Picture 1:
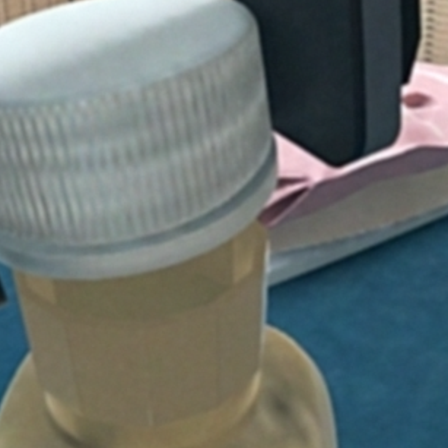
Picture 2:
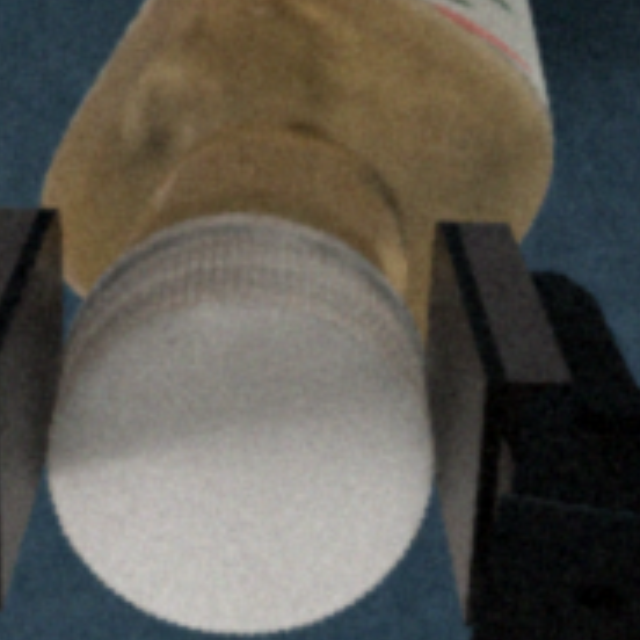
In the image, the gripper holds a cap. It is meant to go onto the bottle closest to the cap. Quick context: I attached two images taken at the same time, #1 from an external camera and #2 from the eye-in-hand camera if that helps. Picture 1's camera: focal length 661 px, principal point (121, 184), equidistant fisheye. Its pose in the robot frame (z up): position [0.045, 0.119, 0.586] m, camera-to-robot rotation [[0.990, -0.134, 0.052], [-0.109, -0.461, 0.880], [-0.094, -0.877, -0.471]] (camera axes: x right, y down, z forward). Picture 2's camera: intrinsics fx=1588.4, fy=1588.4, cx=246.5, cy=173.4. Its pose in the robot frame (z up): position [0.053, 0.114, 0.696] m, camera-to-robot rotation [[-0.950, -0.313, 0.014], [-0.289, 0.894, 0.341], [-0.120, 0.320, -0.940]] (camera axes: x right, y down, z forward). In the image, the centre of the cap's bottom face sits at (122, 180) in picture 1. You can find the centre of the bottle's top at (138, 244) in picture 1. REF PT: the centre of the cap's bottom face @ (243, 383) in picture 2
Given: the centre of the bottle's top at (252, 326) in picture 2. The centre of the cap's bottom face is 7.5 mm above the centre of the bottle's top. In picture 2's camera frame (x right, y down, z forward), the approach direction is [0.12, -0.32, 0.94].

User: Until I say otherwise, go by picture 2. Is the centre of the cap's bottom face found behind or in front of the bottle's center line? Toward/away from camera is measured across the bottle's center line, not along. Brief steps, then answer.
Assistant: Picture 2: leading end at (243, 383), bottle at (252, 326)
Picture 1: leading end at (122, 180), bottle at (138, 244)
Let g be the gap along the axis, d the offset away from picture 2's camera, and s the offset to the right in picture 2
s ≈ 0.7 mm
In picture 2 it looks 5.9 mm out along the axis: 0.42 g + 0.91 d = 5.9
In picture 1 it looks 7.9 mm out along the axis: 0.83 g + 0.55 d - 0.07 s = 7.9
Solving: g = 7.6 mm, d = 3.0 mm
So: Behind
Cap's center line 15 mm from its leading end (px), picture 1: (97, 65)
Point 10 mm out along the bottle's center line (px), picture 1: (131, 172)
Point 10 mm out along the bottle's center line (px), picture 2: (240, 366)
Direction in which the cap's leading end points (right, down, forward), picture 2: [0.02, -0.33, 0.95]
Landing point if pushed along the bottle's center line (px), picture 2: (251, 352)
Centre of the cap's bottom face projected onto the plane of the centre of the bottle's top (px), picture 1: (128, 232)
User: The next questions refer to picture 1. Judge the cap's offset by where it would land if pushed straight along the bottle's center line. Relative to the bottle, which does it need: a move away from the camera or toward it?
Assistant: toward
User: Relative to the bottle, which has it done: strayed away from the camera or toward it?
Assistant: away
